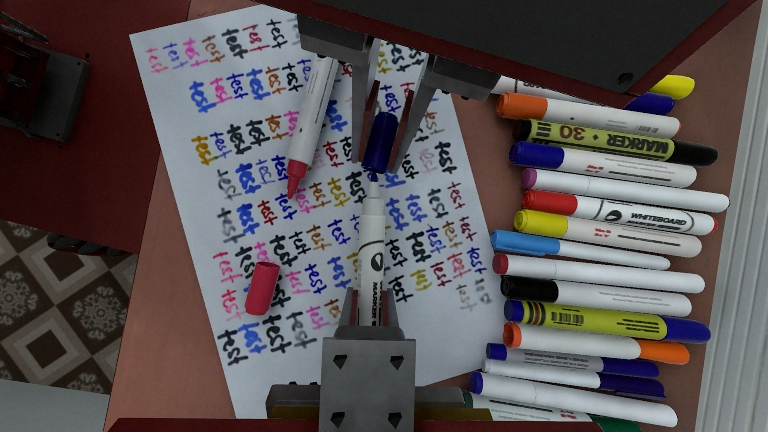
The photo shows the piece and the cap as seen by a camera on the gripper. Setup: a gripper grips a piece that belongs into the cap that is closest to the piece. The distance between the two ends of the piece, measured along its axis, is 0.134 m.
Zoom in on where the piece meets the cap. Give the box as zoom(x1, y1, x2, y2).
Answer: zoom(330, 130, 430, 230)
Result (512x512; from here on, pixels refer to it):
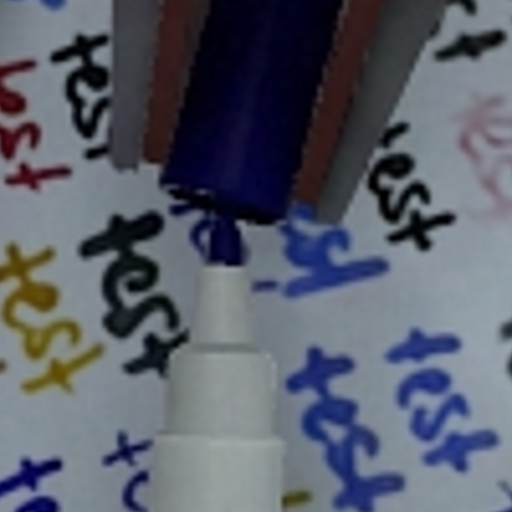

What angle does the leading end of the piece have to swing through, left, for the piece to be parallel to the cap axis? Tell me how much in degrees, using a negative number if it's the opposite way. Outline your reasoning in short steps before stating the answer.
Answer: Leading end at (226, 209)
30 mm back along its center line: (217, 462)
If it were straight, that would be at (161, 454)
The difference has a component of 56.2 px right
At about 8.42 px/mm, that's 56.2 / 8.42 = 6.7 mm
Its rear end leans asin(6.7 / 30) = 13° that way, so its leading end points left
=> -13

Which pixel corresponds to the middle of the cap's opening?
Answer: (222, 207)

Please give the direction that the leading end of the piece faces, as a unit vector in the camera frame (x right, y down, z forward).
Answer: [0.04, -1.00, -0.04]

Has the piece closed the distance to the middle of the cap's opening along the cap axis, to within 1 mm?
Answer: yes

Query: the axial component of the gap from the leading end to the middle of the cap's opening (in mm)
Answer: 0.3

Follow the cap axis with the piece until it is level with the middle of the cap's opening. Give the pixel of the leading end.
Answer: (227, 207)

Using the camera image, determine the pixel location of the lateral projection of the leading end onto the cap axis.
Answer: (221, 209)
